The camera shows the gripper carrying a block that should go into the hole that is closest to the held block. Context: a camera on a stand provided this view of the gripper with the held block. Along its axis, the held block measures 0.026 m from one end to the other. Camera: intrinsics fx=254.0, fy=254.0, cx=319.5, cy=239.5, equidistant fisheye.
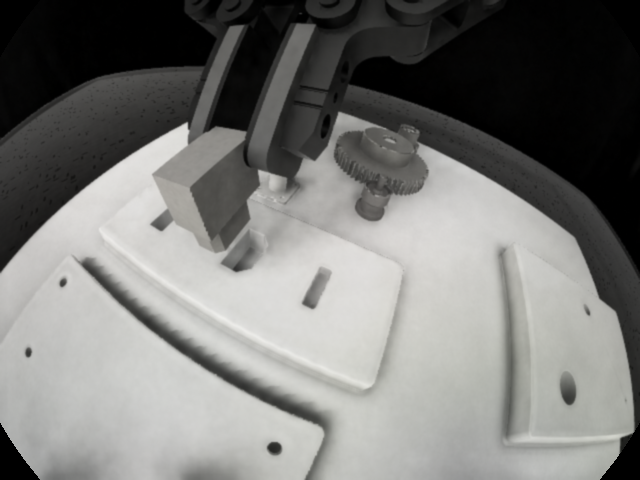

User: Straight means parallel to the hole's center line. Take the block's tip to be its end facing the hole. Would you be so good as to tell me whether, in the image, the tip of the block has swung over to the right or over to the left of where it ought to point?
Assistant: It has swung 8.7° over to the right.
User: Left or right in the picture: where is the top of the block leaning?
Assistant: Left
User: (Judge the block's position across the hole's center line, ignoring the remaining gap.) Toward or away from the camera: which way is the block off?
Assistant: Toward the camera
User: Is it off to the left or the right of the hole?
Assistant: left
